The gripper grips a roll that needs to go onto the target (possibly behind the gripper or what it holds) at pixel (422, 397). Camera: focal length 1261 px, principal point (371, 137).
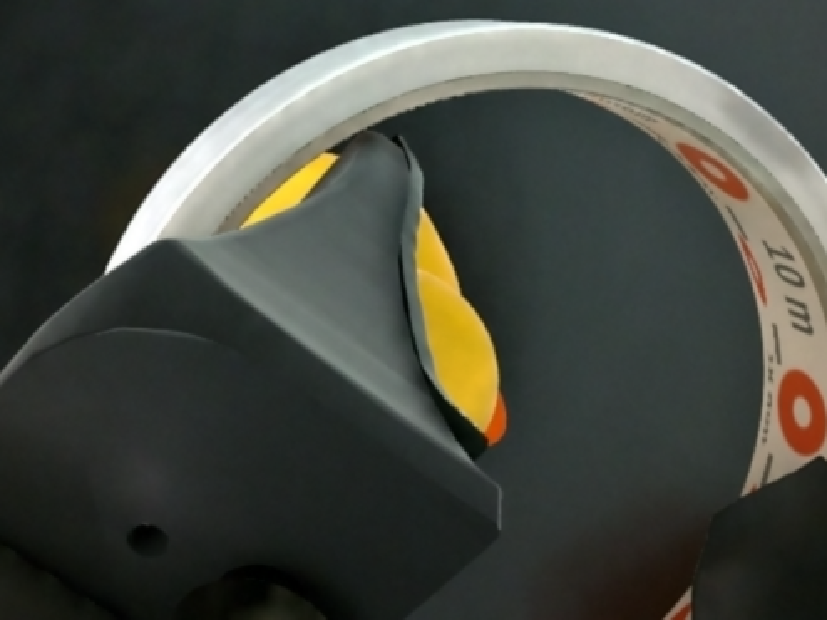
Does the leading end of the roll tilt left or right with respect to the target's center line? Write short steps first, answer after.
Leading end at (468, 408)
10 mm back along its center line: (496, 437)
If it were straight, that would be at (499, 432)
The difference has a component of 3.6 px left
At about 8.64 px/mm, that's 3.6 / 8.64 = 0.4 mm
Its rear end leans asin(0.4 / 10) = 2° that way, so its leading end points right
Answer: Right
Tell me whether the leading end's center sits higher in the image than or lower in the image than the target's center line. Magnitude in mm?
0.0 mm
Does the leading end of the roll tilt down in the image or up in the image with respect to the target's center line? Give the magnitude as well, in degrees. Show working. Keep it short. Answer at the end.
Leading end at (468, 408)
10 mm back along its center line: (496, 437)
If it were straight, that would be at (499, 432)
The difference has a component of 4.8 px down in the image
At about 9.08 px/mm, that's 4.8 / 9.08 = 0.5 mm
Its rear end leans asin(0.5 / 10) = 3° that way, so its leading end points up in the image
Answer: 3° up
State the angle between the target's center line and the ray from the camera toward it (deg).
23
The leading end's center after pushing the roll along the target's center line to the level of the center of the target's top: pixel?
(450, 394)
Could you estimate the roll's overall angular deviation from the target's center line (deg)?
4
